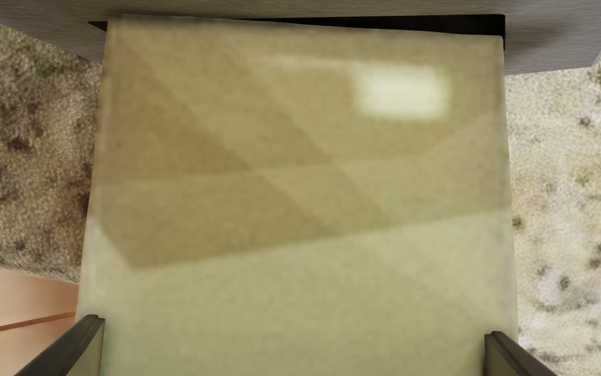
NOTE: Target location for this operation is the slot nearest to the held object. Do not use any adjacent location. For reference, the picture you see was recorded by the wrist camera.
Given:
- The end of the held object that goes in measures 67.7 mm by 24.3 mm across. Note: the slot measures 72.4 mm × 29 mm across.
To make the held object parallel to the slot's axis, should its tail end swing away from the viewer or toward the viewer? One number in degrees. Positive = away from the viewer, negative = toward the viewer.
13
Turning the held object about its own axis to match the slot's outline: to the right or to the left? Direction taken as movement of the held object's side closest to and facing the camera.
Left
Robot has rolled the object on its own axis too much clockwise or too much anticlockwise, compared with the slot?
clockwise
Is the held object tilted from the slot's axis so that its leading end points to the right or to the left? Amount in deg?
0 degrees
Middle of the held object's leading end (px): [303, 51]
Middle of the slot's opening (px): [302, 37]
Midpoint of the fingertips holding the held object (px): [286, 332]
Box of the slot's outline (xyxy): [85, 13, 506, 54]
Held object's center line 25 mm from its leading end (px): [299, 183]
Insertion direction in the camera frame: [0.04, -1.00, 0.09]
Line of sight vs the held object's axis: 65 degrees
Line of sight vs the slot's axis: 78 degrees
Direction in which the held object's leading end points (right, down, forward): [0.03, -0.95, 0.31]
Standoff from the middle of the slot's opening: 2.8 mm
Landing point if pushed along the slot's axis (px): [304, 36]
